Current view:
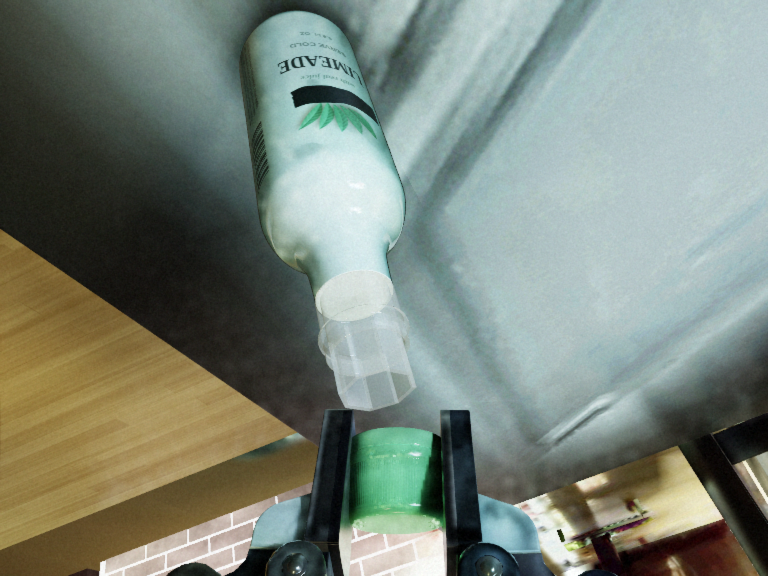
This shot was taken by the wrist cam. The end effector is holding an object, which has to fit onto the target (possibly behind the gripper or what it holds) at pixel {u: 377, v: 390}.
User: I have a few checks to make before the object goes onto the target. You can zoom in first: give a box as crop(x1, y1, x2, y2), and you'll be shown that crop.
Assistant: crop(290, 320, 510, 540)
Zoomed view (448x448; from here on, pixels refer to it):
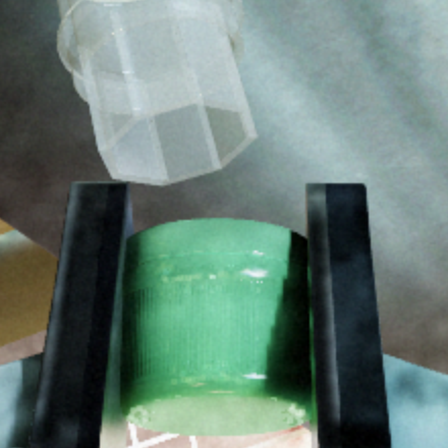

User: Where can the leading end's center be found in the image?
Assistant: (216, 252)

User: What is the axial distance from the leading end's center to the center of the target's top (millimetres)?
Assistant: 11.3

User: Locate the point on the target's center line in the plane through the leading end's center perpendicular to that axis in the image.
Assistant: (199, 224)

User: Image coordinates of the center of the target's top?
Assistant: (179, 143)

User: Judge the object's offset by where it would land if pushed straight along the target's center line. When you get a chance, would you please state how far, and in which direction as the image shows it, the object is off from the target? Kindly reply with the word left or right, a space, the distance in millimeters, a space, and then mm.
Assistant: right 1.2 mm

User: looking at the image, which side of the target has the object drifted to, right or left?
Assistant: right

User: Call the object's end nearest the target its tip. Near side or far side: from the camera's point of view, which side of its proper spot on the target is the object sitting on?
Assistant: Far side

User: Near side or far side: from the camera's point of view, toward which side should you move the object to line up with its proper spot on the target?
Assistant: Near side

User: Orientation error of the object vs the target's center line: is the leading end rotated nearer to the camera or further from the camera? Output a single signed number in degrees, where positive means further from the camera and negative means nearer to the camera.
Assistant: -4

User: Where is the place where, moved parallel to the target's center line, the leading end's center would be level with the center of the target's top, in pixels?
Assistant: (196, 174)

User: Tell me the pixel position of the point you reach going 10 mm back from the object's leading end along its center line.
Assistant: (216, 332)

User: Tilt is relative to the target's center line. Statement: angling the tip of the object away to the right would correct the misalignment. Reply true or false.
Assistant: false

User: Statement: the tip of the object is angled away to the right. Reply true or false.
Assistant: true

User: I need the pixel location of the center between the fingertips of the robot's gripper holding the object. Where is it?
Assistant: (219, 229)
